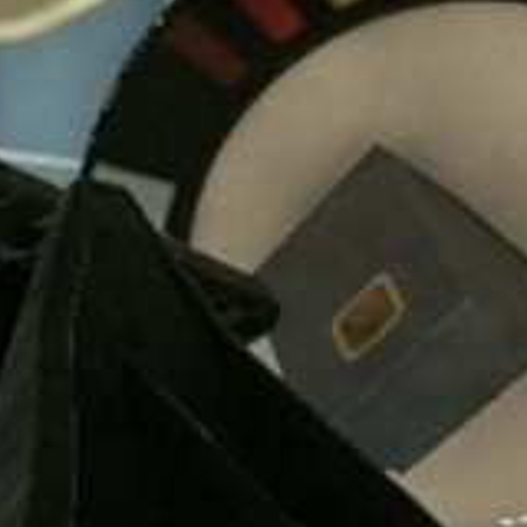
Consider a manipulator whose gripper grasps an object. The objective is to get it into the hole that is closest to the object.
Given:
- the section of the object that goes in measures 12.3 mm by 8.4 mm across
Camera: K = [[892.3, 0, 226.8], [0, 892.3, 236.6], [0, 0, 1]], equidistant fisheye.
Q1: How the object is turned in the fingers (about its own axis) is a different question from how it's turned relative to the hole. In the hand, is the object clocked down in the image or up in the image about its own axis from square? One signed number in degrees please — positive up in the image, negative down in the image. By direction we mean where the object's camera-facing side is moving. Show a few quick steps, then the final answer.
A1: Across its leading end, its midline runs from (245, 333) to (280, 304)
Square in the fingers, that would run from (244, 331) to (281, 306)
So it's rolled about 8° up in the image
So: 8
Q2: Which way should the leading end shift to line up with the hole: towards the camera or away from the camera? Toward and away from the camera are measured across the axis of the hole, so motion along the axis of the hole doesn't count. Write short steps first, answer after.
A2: Leading end at (262, 319), hole at (366, 317)
Gap along the axis ≈ 28.0 mm
Pushed straight in, it lands at (360, 359)
Its miss has a component of 10.9 px towards the camera
Scale that way ≈ 3.3 px/mm
Offset = 10.9 / 3.3 = 3.3 mm
So: Away
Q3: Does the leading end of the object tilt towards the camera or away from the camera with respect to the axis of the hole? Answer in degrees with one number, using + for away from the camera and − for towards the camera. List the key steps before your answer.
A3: If it were straight, the object would be seen about 52° from end-on
It's seen about 40° from end-on
Its tail end leans 52 - 40 = 12° towards the camera, so its leading end points away from the camera
So: 12
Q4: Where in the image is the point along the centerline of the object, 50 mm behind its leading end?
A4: (65, 236)
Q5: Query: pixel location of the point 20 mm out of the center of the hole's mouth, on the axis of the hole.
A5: (301, 286)
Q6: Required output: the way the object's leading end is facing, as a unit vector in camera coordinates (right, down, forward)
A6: [0.62, 0.31, 0.72]
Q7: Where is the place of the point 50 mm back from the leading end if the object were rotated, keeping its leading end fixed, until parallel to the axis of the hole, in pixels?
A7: (35, 221)
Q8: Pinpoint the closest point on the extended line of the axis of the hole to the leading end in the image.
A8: (271, 273)
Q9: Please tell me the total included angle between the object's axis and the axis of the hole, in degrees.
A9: 12 degrees
